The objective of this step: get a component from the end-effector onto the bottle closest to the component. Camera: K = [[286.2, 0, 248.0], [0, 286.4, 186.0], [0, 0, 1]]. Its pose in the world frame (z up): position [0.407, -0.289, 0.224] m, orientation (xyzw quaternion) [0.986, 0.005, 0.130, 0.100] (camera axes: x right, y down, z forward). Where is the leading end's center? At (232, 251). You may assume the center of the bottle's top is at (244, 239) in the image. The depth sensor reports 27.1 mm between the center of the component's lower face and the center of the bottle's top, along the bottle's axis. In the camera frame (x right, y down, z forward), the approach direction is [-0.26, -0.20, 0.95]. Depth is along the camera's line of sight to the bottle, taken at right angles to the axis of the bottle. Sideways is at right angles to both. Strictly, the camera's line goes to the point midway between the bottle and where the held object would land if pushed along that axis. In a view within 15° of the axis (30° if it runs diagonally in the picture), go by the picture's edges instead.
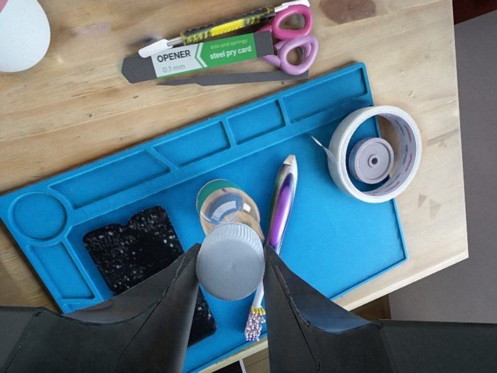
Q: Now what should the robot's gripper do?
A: Tilt the component's tail end 9.8 deg right and 11.2 deg to the far side, pivoting on its leading end. Shift the component 9.2 mm right and 11.1 mm to the far side. Then push it straight on.

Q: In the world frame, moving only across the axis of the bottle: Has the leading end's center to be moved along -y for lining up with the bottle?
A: Yes

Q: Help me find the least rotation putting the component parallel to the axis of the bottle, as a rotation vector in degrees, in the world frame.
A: [5, 14, 0]

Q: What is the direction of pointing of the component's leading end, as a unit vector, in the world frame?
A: [0.24, -0.08, -0.97]

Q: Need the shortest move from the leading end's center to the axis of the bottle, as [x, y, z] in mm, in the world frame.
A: [13.4, -5.2, 0.0]

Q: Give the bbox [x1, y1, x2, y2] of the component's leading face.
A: [201, 221, 262, 280]

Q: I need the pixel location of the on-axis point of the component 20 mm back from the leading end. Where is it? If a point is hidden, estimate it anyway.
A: (230, 266)

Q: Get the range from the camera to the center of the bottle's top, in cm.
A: 18.3 cm

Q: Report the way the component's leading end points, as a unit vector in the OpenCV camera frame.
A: [-0.02, -0.11, 0.99]

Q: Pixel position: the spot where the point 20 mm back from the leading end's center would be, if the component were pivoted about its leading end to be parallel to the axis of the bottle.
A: (241, 269)

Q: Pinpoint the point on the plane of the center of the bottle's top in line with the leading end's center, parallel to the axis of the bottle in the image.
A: (223, 233)

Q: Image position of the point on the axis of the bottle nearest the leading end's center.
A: (256, 258)
